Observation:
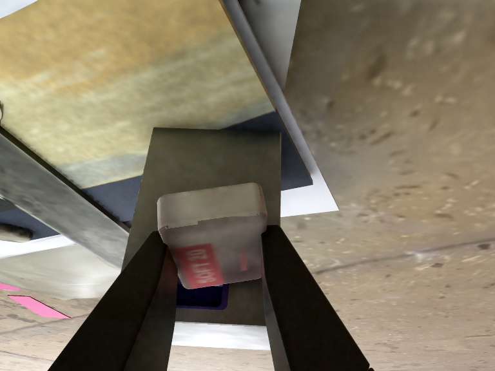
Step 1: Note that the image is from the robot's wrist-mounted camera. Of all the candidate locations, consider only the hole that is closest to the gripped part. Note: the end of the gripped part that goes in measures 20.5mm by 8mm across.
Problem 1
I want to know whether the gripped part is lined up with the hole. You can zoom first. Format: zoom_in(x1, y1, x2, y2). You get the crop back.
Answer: zoom_in(90, 91, 370, 371)
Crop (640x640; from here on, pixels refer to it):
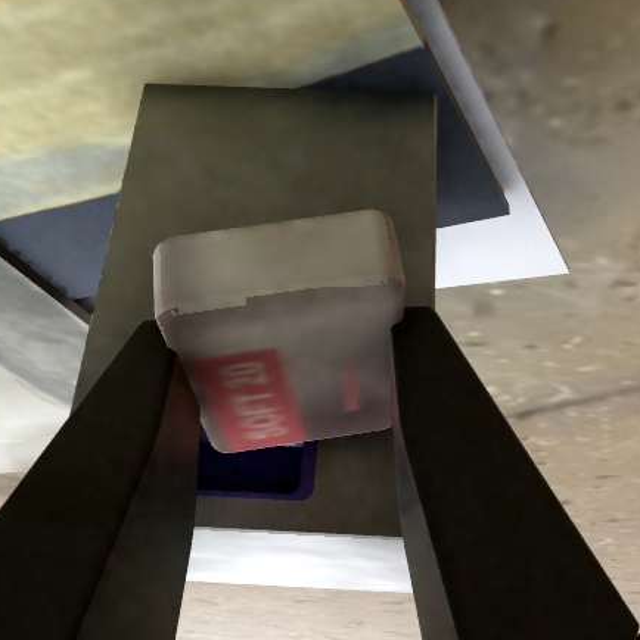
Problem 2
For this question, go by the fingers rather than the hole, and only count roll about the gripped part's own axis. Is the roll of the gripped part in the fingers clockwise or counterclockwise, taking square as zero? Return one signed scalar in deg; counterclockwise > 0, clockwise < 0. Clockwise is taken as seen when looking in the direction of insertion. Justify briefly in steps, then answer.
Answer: Across its leading end, its midline runs from [212, 424] to [393, 396]
Square in the fingers, that would run from [212, 414] to [394, 406]
So it's rolled about 6° counterclockwise
Final answer: 6
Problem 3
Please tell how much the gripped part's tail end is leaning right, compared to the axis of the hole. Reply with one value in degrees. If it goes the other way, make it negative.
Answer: 0
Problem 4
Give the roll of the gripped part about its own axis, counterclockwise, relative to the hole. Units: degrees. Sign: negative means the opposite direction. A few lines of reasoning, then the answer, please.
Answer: Across its leading end, its midline runs from [212, 424] to [393, 396]
Matched to the hole, that would run from [213, 406] to [394, 414]
So it's rolled about 12° counterclockwise
Final answer: 12
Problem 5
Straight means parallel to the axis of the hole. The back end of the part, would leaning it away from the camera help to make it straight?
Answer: No
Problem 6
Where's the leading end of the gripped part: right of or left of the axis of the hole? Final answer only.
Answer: right
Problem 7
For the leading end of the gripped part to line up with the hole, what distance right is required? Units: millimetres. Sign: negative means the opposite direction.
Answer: -11.3
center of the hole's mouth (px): [209, 451]
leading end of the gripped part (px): [303, 410]
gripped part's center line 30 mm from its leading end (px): [277, 267]
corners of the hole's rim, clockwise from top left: [124, 410], [305, 418], [298, 494], [110, 485]
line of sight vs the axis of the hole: 20 degrees
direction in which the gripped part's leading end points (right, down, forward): [0.02, 0.57, 0.82]
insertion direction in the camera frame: [0.01, 0.53, 0.85]
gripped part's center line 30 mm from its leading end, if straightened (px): [283, 281]
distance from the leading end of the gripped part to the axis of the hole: 11.4 mm
